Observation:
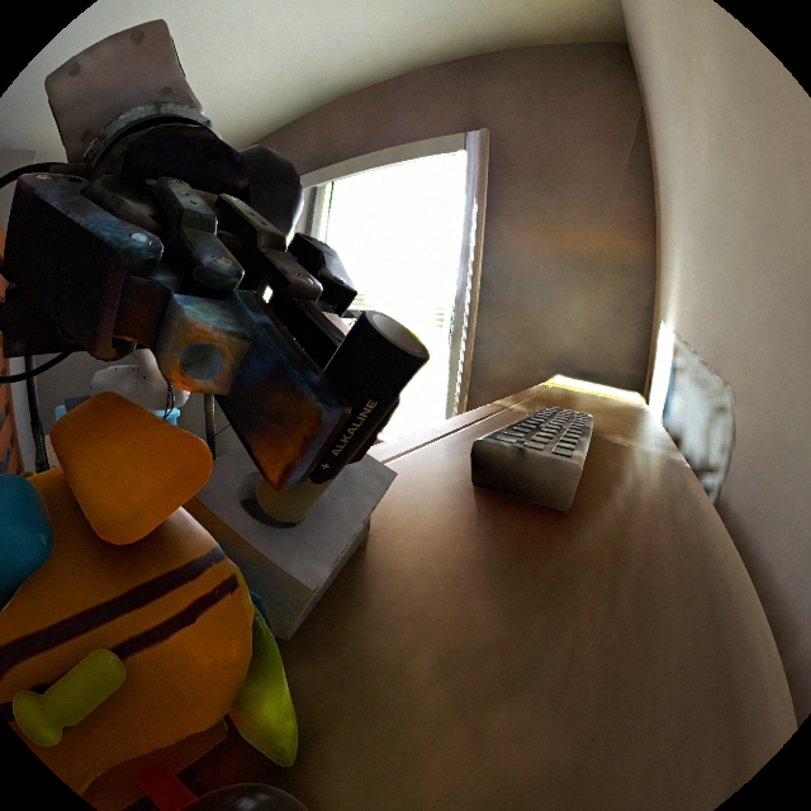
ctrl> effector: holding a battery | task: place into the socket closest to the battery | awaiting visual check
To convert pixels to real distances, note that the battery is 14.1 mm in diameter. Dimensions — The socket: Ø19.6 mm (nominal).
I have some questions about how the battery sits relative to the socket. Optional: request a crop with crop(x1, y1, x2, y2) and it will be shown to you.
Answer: crop(50, 260, 450, 660)
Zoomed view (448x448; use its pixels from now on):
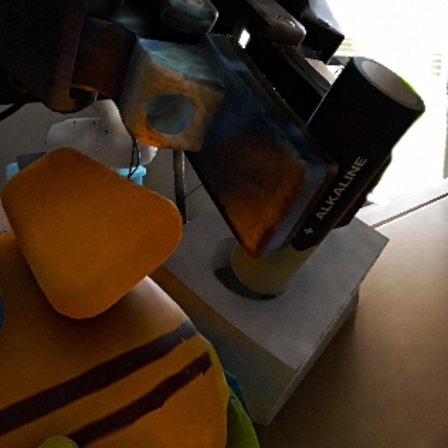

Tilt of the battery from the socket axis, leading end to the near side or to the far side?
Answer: Far side

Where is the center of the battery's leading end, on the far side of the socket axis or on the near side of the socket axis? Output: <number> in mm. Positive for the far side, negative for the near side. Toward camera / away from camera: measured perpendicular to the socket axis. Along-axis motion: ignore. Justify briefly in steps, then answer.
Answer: Leading end at [258, 269], socket at [251, 266]
Gap along the axis ≈ 2.8 mm
Pushed straight in, it lands at [255, 277]
Its miss has a component of 8.7 px to the near side
Scale that way ≈ 3.03 px/mm
Offset = 8.7 / 3.03 = 2.9 mm
Answer: -2.9

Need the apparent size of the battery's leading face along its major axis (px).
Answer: 64

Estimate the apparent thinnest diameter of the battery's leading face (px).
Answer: 47

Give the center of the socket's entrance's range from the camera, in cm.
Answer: 9.2 cm

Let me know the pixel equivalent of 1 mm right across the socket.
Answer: 4.4

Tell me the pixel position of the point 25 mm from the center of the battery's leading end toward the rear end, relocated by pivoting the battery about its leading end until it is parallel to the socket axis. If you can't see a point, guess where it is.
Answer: [298, 178]
